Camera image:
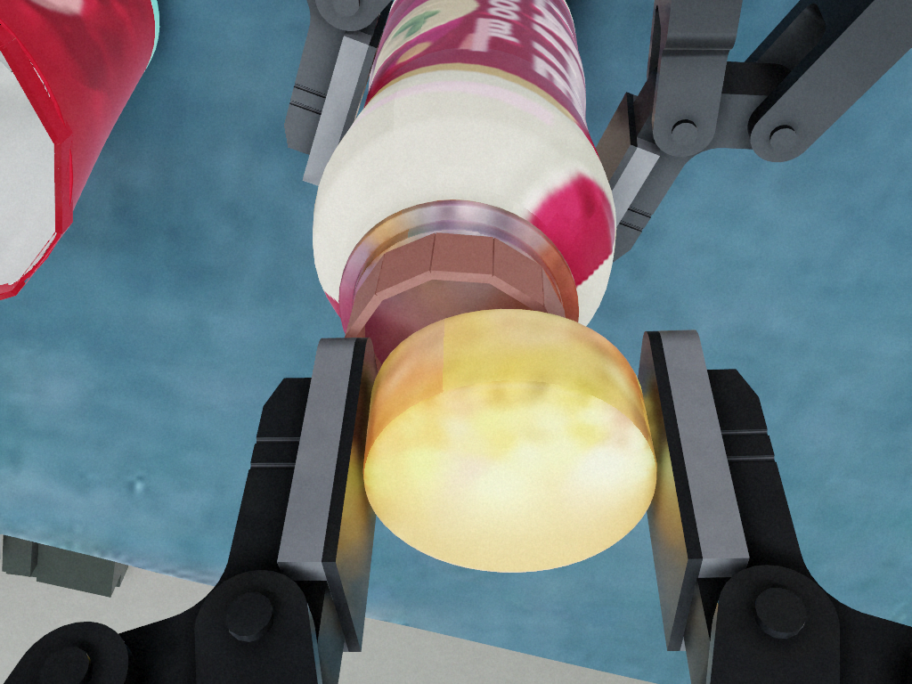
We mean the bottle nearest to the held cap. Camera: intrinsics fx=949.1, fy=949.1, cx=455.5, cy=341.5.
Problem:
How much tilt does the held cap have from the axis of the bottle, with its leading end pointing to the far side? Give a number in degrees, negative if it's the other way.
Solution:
-7
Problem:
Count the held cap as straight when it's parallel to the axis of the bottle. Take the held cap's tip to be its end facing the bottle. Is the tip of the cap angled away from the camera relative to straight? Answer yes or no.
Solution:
no
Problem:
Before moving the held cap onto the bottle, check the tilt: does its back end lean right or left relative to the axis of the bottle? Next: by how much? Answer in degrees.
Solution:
0°
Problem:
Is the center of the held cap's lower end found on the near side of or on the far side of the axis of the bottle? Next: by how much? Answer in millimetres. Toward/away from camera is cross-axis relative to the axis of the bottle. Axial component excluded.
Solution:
far side, 3.1 mm
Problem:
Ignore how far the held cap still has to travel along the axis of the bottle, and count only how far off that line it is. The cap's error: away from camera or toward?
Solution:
Away from the camera.
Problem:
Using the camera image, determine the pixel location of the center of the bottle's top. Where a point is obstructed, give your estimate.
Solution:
(454, 369)
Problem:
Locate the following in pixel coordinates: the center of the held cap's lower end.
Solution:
(504, 405)
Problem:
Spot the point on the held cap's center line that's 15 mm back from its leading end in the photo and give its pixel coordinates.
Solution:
(506, 484)
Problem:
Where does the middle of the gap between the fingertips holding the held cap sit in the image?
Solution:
(507, 406)
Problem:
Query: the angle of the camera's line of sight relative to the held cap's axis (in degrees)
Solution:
44°
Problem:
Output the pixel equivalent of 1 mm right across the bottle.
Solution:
6.8
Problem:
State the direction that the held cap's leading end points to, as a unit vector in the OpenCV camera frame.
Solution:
[0.03, -0.64, 0.77]
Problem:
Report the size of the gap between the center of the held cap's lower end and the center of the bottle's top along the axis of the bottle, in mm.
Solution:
4.5 mm
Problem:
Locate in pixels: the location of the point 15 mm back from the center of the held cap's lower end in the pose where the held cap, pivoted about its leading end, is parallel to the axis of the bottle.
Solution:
(505, 474)
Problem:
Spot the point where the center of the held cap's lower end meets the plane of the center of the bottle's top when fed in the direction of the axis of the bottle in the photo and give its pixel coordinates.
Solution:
(504, 387)
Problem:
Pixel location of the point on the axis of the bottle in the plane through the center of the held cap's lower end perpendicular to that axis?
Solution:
(453, 387)
